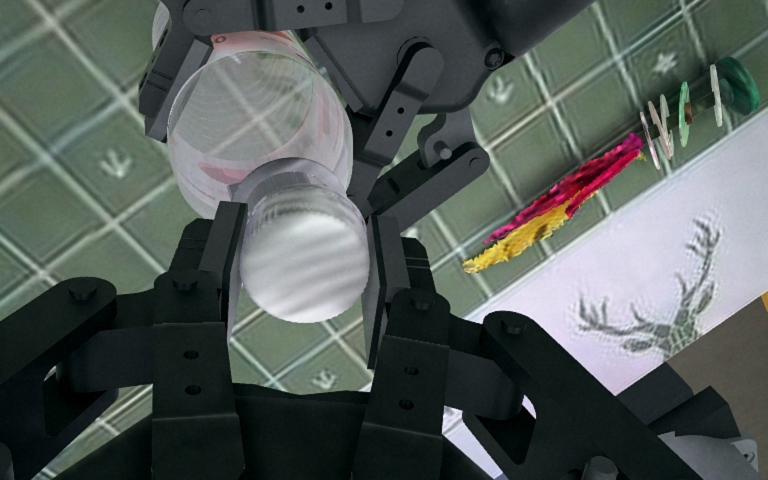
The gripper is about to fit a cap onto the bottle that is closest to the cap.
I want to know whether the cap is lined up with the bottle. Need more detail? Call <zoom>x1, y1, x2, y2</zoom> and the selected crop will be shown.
<zoom>130, 40, 370, 280</zoom>
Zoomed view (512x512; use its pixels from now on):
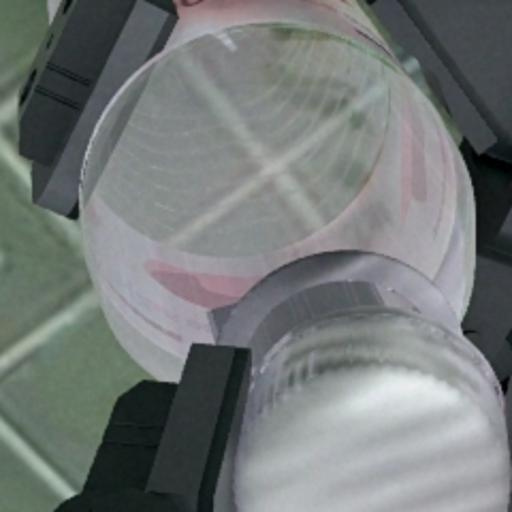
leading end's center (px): (375, 424)
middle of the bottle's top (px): (341, 372)
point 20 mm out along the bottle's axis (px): (371, 447)
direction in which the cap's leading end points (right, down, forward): [-0.07, -0.48, 0.87]
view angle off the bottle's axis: 29°
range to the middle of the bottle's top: 22.3 cm
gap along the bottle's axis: 19.8 mm
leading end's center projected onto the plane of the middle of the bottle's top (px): (345, 351)
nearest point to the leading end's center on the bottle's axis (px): (370, 446)
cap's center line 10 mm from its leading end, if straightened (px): (393, 465)
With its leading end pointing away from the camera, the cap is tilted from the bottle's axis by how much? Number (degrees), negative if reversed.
4
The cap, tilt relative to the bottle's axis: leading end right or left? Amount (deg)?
12° right
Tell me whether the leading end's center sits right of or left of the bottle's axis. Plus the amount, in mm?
1.5 mm right
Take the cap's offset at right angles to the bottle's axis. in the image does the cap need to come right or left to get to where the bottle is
left
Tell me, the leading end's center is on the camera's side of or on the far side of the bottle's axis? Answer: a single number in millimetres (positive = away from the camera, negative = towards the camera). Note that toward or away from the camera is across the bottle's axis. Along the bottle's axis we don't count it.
-2.6
